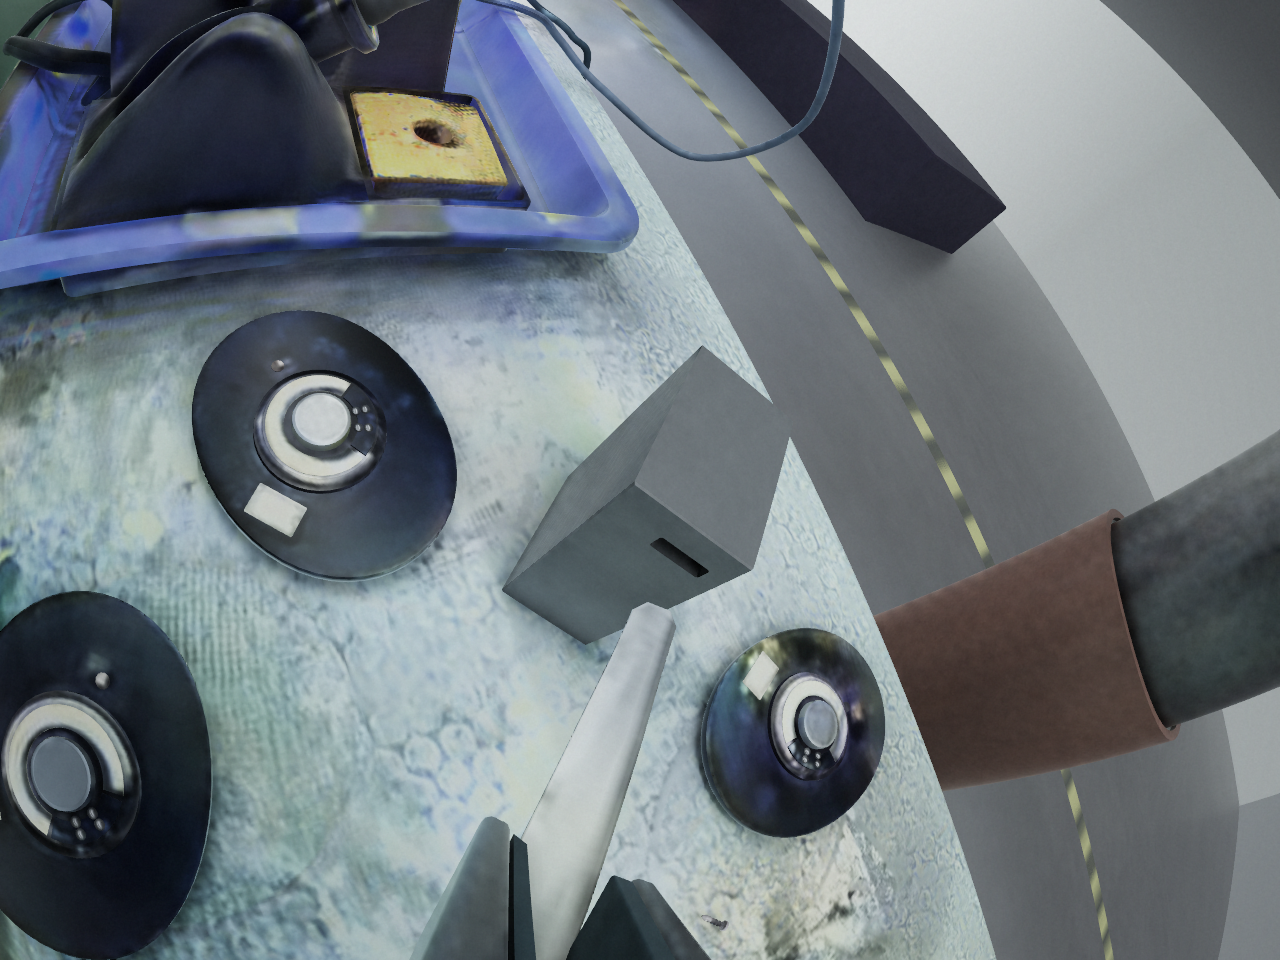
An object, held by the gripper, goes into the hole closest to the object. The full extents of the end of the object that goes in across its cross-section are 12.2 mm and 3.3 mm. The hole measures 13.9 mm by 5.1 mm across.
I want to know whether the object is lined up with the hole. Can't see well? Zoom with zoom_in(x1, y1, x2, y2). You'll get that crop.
zoom_in(470, 410, 830, 770)
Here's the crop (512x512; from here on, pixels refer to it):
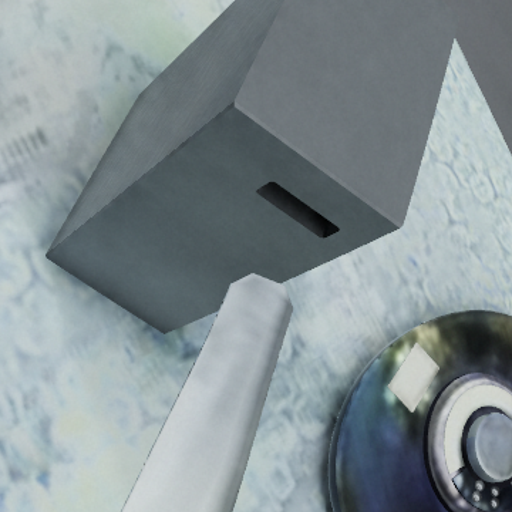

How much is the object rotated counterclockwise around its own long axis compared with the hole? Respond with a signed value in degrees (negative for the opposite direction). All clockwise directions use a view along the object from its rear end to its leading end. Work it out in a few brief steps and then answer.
Across its leading end, its midline runs from (242, 274) to (290, 293)
Matched to the hole, that would run from (246, 269) to (286, 298)
So it's rolled about 23° counterclockwise
Final answer: 23

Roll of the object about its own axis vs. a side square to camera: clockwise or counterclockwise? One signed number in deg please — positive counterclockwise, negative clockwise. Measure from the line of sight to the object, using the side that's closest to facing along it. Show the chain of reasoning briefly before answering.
Across its leading end, its midline runs from (242, 274) to (290, 293)
Square to the camera, that would run from (242, 275) to (290, 293)
So it's rolled about 2° clockwise
Final answer: -2

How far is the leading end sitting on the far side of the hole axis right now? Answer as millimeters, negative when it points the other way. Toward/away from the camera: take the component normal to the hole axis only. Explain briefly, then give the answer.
Leading end at (266, 284), hole at (298, 210)
Gap along the axis ≈ 14.9 mm
Pushed straight in, it lands at (298, 204)
Its miss has a component of 5.6 px toward the camera
Scale that way ≈ 3.6 px/mm
Offset = 5.6 / 3.6 = 1.6 mm
Final answer: -1.6

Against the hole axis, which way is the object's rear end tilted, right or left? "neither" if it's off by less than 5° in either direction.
neither

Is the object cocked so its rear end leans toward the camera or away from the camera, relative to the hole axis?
Toward

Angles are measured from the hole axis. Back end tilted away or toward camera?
toward
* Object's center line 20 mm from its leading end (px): (224, 394)
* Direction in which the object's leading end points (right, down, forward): [0.29, -0.57, 0.77]
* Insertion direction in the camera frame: [0.34, -0.70, 0.63]
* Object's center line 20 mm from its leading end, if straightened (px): (217, 405)
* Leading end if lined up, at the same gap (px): (266, 289)
